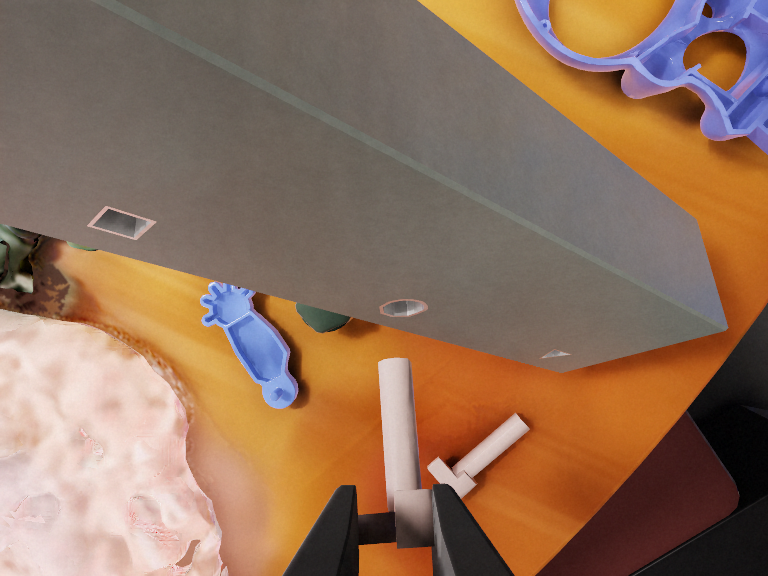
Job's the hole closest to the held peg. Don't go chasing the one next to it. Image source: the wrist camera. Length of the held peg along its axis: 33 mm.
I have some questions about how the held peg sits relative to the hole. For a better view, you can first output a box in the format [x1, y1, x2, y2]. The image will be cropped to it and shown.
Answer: [220, 200, 510, 490]
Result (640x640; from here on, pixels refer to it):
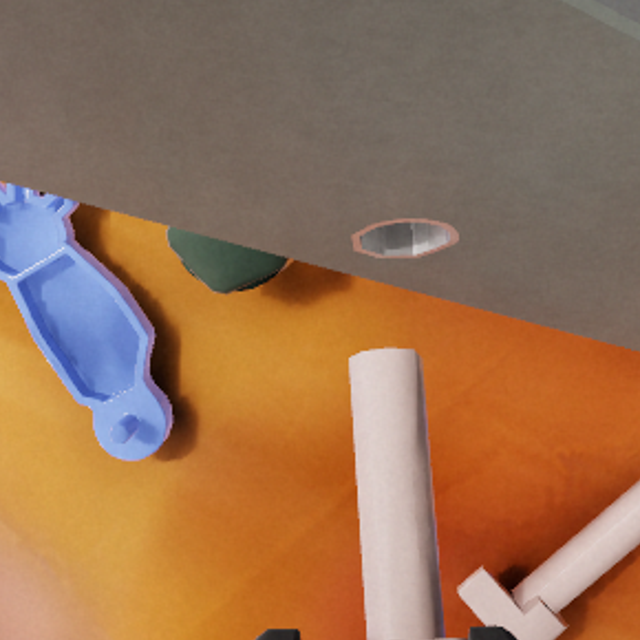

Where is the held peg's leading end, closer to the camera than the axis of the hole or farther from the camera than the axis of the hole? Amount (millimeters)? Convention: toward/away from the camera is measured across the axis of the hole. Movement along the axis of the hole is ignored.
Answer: 4 mm farther

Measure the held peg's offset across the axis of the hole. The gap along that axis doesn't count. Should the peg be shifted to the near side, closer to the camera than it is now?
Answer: Yes

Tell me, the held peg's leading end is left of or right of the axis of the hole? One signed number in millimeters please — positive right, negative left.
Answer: -2

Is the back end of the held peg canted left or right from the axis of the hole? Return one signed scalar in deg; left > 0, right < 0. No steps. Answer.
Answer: -1
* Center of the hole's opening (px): (404, 239)
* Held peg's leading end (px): (384, 358)
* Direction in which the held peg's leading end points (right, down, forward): [-0.06, -0.92, 0.39]
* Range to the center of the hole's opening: 11.6 cm
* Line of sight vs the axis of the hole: 69°

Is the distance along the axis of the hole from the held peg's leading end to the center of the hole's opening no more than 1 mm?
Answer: No
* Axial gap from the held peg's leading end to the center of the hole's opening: 10 mm
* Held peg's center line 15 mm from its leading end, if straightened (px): (395, 535)
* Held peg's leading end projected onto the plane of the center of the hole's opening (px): (378, 255)
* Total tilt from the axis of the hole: 1°
